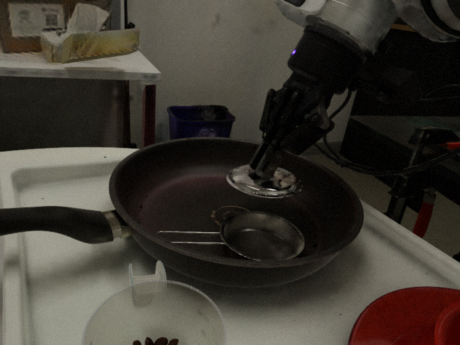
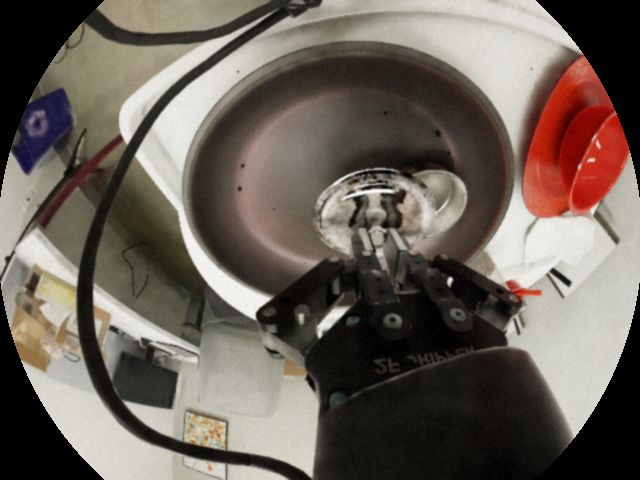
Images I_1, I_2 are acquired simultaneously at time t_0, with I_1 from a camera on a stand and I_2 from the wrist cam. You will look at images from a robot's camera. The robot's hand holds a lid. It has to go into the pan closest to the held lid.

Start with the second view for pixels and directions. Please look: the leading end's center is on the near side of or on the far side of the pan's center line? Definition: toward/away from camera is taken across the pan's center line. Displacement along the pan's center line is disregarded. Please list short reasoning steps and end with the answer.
The second view: leading end at (375, 220), pan at (359, 241)
The first view: leading end at (263, 180), pan at (238, 181)
Let g be the gap along the axis, d the offset away from the second view's camera, and s the offset to the right in the second view
s ≈ 16.5 mm
In the second view it looks -14.4 mm out along the axis: 0.78 g + 0.62 d - 0.03 s = -14.4
In the first view it looks 5.7 mm out along the axis: 0.89 g - 0.27 d - 0.37 s = 5.7
Solving: g = 4.7 mm, d = -28.3 mm
So: Near side
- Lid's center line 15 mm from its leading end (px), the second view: (377, 235)
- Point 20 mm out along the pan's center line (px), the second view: (361, 260)
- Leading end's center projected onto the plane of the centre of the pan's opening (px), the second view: (374, 216)
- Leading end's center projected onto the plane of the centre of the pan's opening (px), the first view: (263, 184)
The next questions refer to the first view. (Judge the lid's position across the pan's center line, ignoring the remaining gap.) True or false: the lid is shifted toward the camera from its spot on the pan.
False
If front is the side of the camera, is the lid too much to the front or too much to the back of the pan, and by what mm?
Too much to the back, 4.6 mm.
